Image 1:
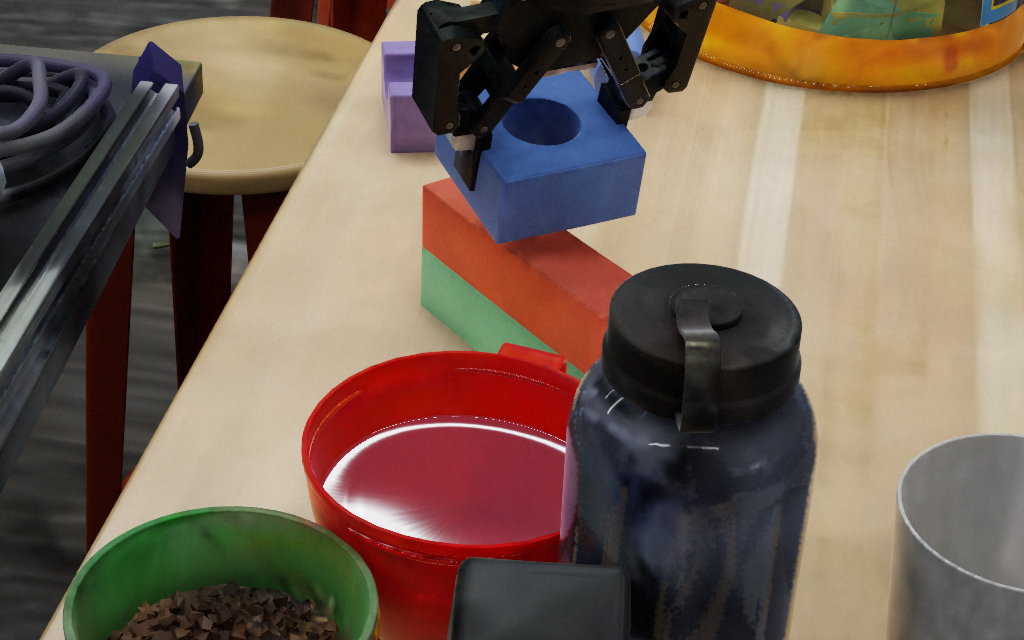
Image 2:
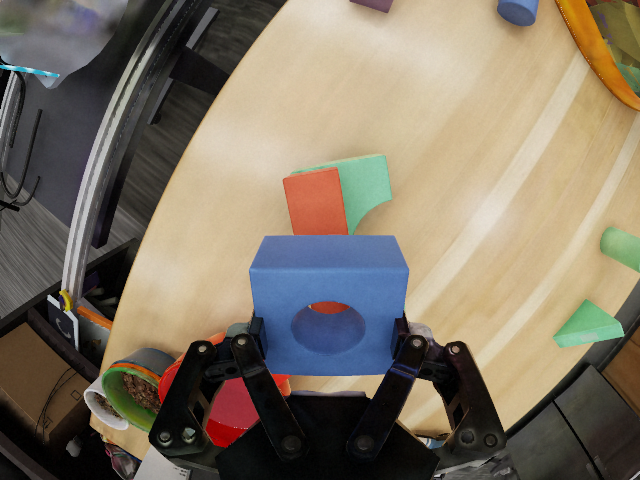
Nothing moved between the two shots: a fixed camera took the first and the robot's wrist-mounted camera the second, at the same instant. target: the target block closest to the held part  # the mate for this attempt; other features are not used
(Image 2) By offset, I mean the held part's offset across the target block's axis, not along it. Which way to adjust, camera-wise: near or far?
Far.

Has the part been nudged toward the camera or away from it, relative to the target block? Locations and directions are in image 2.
Toward it

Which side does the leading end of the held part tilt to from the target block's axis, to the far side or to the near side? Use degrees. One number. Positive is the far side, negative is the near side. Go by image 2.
-9

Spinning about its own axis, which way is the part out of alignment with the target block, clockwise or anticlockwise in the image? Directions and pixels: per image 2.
It's out clockwise.

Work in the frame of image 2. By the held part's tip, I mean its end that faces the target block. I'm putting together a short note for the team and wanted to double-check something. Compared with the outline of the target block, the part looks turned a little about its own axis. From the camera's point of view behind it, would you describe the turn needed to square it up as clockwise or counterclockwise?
Counterclockwise

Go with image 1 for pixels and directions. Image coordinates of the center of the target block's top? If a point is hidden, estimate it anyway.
[536, 237]

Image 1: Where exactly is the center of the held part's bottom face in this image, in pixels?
[533, 184]

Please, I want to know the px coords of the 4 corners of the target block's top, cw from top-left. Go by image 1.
[420, 184], [480, 165], [662, 295], [600, 319]

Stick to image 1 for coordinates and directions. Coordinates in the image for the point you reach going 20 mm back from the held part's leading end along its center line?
[538, 151]

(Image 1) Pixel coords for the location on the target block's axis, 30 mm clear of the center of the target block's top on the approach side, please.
[539, 185]

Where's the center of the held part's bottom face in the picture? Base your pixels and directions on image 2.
[329, 289]

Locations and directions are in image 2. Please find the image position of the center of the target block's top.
[330, 279]

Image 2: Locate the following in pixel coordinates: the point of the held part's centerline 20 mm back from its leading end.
[329, 310]

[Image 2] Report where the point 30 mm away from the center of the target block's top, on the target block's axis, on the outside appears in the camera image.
[330, 299]

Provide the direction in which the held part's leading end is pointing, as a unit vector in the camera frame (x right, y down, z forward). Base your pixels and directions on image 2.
[0.03, -0.43, 0.90]

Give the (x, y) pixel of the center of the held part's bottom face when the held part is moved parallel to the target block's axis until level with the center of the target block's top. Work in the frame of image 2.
[329, 272]

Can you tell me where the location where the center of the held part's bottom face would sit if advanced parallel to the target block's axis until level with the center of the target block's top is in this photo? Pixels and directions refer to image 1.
[531, 232]
